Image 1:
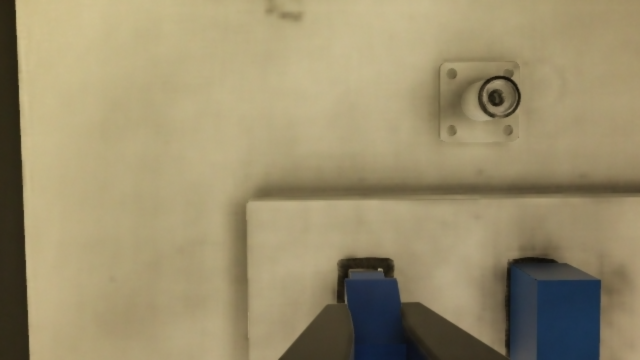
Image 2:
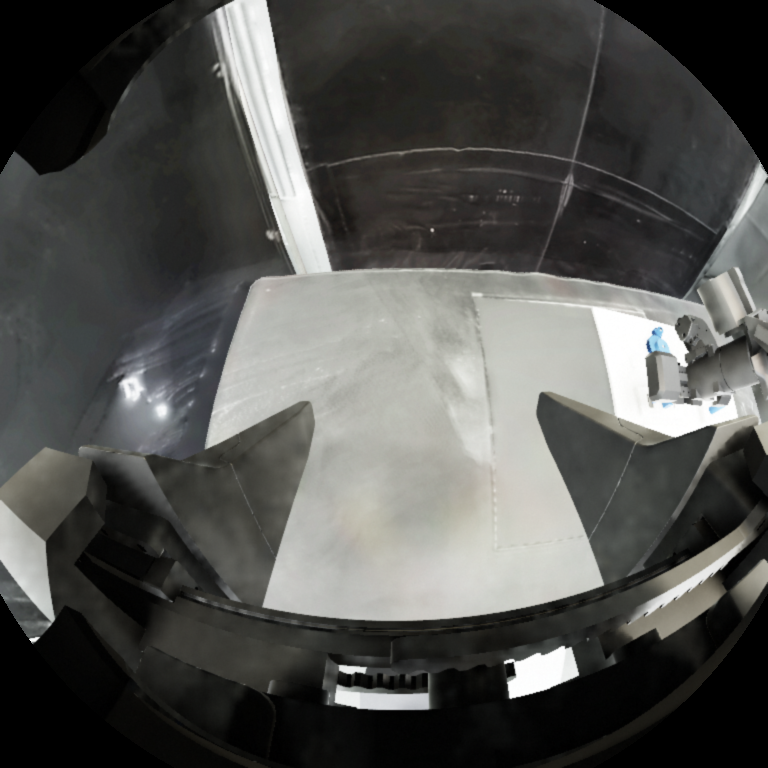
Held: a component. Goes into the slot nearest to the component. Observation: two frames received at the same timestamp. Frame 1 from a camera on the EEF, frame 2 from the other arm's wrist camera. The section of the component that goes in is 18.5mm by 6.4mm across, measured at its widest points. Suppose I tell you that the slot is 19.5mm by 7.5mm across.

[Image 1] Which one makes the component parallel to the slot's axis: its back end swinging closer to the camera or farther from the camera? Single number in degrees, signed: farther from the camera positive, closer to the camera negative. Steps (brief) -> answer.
If it were straight, the component would be seen about 17° from end-on
It's seen about 20° from end-on
Its back end leans 20 - 17 = 3° farther from the camera, so its leading end points closer to the camera
So: -3
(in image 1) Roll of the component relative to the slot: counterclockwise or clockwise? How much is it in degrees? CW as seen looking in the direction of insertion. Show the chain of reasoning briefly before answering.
Across its leading end, its midline runs from (350, 315) to (382, 315)
Matched to the slot, that would run from (350, 315) to (382, 315)
So it's rolled about 0°
So: 0°
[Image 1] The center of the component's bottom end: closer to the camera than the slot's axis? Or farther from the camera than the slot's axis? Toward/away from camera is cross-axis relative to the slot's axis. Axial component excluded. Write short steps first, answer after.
Image 1: leading end at (366, 315), slot at (365, 313)
Image 2: leading end at (652, 398), slot at (650, 400)
Let g be the gap along the axis, d the offset away from image 1's camera, and s the offset to the right in image 1
s ≈ 0.0 mm
In image 1 it looks 0.4 mm out along the axis: 0.28 g + 0.96 d = 0.4
In image 2 it looks 6.0 mm out along the axis: 0.76 g - 0.11 d + 0.64 s = 6.0
Solving: g = 7.6 mm, d = -1.8 mm
So: Closer
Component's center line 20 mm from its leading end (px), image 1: (375, 356)
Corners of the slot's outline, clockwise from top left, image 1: (347, 268), (383, 268), (383, 358), (348, 358)
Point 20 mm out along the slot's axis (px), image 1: (374, 344)
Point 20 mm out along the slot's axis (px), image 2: (657, 396)
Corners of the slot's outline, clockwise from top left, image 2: (647, 395), (650, 395), (652, 406), (649, 406)
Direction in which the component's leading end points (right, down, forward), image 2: [0.09, 0.37, 0.92]
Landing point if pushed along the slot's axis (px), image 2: (649, 399)
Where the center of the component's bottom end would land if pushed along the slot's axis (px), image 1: (363, 305)
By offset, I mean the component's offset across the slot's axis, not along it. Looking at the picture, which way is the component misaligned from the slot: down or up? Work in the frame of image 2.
Up
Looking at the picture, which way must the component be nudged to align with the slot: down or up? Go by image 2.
Down
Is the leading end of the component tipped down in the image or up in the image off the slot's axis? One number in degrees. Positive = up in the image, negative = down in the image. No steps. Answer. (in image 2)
3
